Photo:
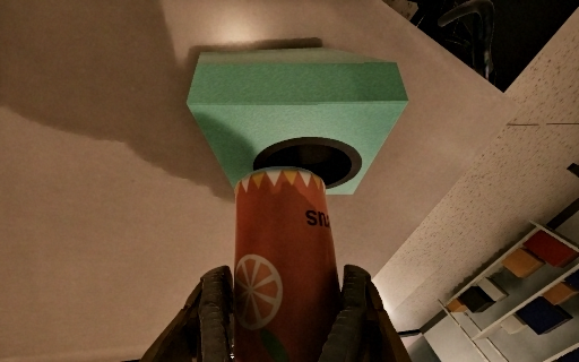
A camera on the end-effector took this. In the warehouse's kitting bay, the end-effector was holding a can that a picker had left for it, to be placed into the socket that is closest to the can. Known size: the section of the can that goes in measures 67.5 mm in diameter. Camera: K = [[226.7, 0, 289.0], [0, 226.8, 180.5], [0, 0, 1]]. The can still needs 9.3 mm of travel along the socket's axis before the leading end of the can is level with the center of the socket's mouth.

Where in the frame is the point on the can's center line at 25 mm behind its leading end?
(281, 212)
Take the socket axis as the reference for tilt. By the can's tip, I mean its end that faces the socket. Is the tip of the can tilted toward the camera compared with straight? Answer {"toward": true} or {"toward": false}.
{"toward": true}
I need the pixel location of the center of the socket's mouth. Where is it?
(306, 170)
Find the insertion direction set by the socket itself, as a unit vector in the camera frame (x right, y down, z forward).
[0.00, -0.89, 0.45]
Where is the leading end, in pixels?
(279, 180)
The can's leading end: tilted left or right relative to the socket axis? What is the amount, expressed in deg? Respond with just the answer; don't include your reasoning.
4.2° left
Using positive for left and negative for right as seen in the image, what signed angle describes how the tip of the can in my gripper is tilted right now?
4.2°
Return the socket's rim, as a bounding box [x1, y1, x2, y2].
[263, 144, 351, 188]
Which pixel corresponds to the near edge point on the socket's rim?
(309, 144)
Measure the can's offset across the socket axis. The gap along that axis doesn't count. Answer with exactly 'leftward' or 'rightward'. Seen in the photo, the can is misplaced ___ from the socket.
leftward
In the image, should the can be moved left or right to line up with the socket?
Right
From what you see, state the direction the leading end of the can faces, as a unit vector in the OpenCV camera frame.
[-0.08, -0.92, 0.38]
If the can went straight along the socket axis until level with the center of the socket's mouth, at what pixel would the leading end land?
(279, 170)
